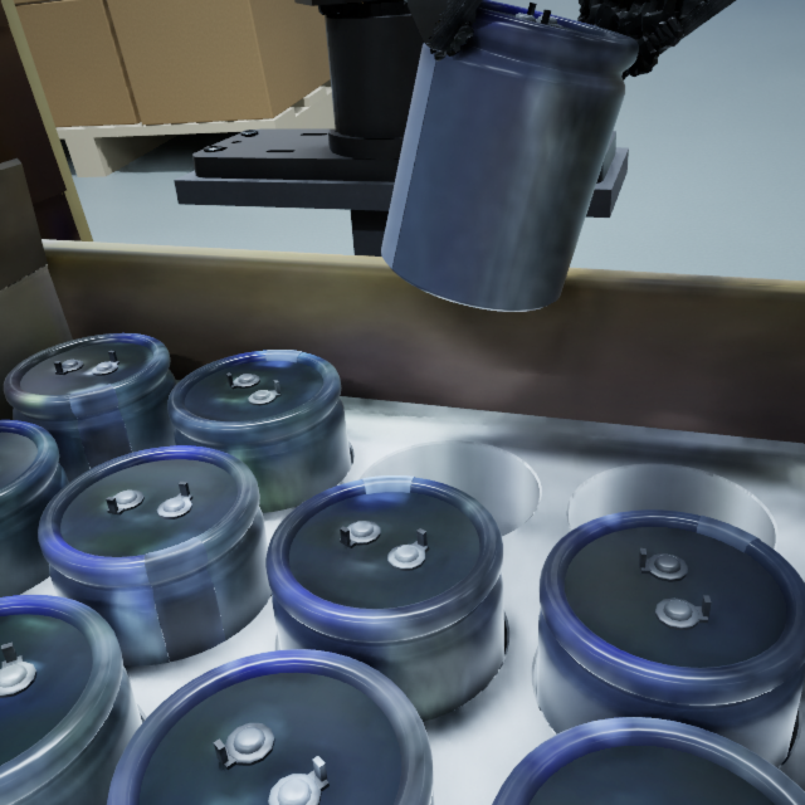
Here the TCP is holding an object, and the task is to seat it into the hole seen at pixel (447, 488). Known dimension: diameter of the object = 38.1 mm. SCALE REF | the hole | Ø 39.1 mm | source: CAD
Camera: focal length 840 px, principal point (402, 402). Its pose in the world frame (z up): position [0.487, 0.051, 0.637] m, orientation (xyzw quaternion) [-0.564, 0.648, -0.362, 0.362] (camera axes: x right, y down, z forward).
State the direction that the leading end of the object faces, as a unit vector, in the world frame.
[0.05, 0.26, -0.97]
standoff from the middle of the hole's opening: 42 mm
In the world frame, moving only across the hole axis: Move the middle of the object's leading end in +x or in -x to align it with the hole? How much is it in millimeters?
16 mm -x
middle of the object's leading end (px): (470, 273)
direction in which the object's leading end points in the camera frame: [-0.20, 0.85, 0.48]
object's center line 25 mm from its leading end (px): (501, 154)
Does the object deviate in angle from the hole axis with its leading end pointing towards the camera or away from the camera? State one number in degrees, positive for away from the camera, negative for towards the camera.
0
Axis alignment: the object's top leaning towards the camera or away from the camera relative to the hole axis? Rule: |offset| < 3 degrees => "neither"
neither
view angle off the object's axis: 71 degrees
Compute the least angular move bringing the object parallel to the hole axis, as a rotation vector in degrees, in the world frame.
[-15, 3, 0]
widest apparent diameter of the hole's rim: 184 px
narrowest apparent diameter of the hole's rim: 104 px
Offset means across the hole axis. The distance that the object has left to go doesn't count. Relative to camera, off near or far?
Far
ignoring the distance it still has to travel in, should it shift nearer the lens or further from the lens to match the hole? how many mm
nearer the lens, 17 mm
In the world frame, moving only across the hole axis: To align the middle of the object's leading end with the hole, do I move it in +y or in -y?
+y
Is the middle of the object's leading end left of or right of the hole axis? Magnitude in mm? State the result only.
6 mm right
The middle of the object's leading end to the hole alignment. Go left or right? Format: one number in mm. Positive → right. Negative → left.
-6
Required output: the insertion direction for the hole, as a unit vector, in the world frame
[0.00, 0.00, -1.00]
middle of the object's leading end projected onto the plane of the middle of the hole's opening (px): (474, 447)
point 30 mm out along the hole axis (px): (441, 363)
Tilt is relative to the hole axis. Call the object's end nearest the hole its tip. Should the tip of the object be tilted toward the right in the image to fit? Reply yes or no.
yes
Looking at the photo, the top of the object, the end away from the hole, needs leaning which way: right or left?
left
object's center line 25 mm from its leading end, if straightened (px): (467, 151)
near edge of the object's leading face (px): (472, 309)
